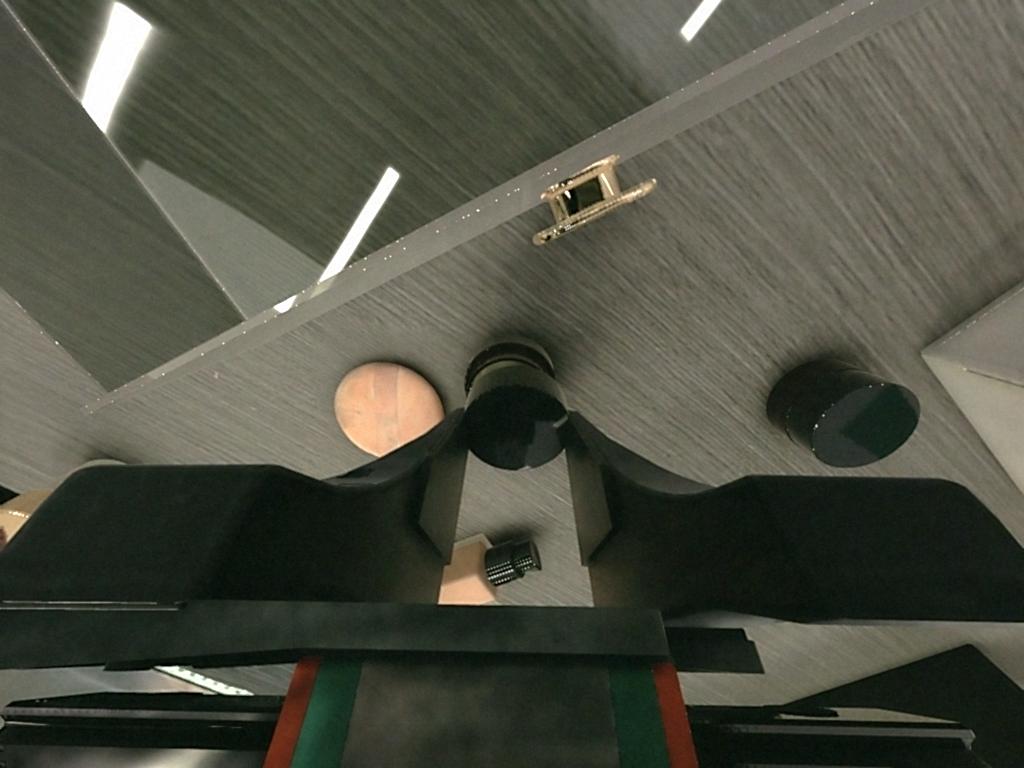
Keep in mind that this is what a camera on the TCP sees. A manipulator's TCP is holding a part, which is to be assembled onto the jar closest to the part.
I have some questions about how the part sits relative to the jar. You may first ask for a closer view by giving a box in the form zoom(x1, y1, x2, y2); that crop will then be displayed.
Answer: zoom(430, 310, 610, 490)
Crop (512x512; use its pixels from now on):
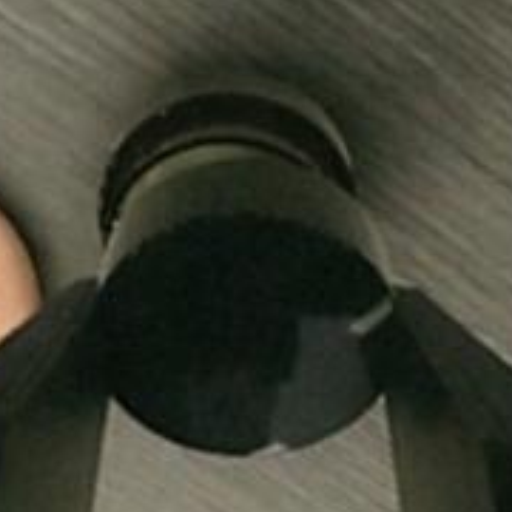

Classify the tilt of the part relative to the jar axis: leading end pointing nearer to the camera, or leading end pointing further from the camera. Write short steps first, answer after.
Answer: Leading end at (245, 283)
10 mm back along its center line: (245, 322)
If it were straight, that would be at (244, 314)
The difference has a component of 7.5 px further from the camera
At about 5.86 px/mm, that's 7.5 / 5.86 = 1.3 mm
Its tail end leans asin(1.3 / 10) = 7° that way, so its leading end points nearer to the camera
Final answer: Nearer

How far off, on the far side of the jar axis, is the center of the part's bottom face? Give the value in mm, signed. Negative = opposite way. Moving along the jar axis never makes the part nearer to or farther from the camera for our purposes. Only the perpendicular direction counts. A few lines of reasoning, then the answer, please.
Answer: Leading end at (245, 283), jar at (225, 253)
Gap along the axis ≈ 4.6 mm
Pushed straight on, it lands at (245, 269)
Its miss has a component of 15.1 px further from the camera
Scale that way ≈ 5.52 px/mm
Offset = 15.1 / 5.52 = 2.7 mm
Final answer: 2.7

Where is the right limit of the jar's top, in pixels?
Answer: (350, 260)

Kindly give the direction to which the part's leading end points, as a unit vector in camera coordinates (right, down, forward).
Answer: [0.02, -0.52, 0.86]
